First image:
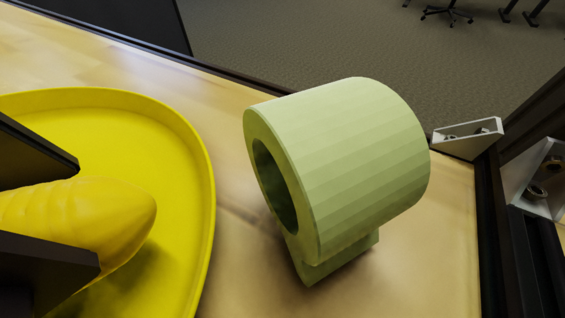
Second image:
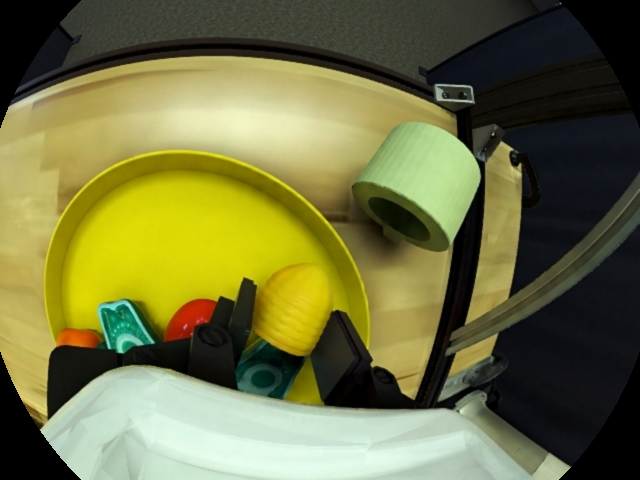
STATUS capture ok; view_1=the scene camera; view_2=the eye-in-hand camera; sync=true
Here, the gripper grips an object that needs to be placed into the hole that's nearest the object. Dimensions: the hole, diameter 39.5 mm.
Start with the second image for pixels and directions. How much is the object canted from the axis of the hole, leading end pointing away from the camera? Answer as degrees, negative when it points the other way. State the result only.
3
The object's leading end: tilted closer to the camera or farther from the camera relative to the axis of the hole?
farther
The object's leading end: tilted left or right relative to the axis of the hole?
left
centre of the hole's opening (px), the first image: (272, 186)
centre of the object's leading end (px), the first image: (154, 202)
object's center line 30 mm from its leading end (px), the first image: (60, 237)
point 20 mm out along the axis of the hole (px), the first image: (221, 208)
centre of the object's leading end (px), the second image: (319, 265)
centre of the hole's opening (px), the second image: (398, 220)
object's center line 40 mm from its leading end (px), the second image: (278, 330)
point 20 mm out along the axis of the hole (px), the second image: (378, 251)
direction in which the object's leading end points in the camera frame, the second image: [0.53, -0.84, 0.12]
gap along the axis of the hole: 44 mm
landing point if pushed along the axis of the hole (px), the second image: (366, 197)
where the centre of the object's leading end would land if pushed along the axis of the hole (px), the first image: (254, 163)
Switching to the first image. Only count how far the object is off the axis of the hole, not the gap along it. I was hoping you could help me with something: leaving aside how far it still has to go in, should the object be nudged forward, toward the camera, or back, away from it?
forward
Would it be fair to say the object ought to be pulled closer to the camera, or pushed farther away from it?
pulled
